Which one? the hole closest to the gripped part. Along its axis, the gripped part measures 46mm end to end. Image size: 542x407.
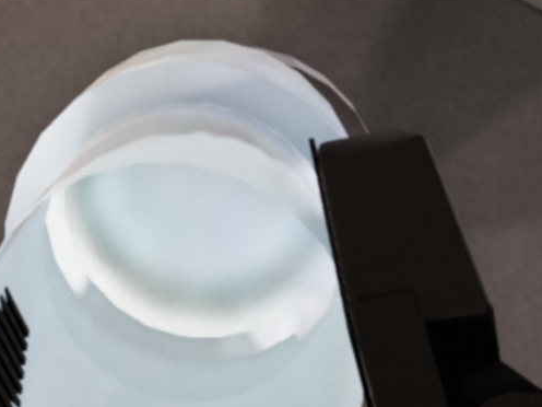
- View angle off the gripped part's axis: 17°
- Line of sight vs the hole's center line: 9°
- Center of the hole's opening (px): (231, 197)
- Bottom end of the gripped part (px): (201, 196)

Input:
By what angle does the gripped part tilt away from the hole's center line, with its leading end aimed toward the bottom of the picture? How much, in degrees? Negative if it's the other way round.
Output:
-16

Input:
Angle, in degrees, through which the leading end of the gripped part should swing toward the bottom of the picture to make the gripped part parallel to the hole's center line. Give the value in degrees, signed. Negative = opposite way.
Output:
16
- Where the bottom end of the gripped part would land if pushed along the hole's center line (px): (231, 195)

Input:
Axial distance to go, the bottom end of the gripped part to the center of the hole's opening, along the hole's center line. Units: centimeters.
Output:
Unclear when looking along the axis: roughly 2.1 to 3.7 cm. A side view would help.
